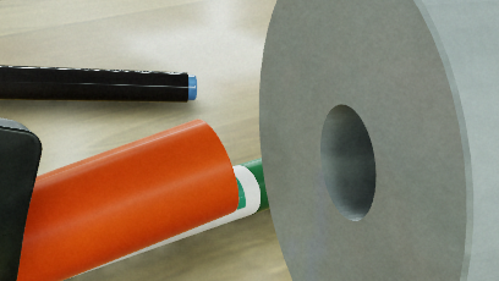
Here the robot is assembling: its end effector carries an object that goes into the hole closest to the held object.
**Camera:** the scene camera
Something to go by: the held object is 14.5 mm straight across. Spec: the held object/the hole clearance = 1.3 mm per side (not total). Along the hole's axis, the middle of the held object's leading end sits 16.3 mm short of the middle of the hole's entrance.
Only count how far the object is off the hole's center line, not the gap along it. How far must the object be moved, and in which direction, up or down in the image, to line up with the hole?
2 mm down

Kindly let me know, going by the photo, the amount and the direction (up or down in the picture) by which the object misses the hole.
Up, 2 mm

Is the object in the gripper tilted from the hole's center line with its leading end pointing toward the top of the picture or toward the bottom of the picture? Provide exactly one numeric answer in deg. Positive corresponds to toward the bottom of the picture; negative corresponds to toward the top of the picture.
-13

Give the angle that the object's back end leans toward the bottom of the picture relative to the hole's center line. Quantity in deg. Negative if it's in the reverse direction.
13

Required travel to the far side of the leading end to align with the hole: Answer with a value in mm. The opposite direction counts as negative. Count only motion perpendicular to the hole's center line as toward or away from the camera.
-9

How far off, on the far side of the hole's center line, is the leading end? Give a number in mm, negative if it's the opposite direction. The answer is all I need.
9
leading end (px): (216, 165)
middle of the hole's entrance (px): (347, 162)
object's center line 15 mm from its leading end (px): (118, 202)
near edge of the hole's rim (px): (374, 159)
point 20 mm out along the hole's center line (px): (217, 180)
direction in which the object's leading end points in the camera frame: [0.82, -0.36, 0.45]
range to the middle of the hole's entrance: 16.7 cm
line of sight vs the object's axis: 73°
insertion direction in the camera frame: [0.84, -0.14, 0.52]
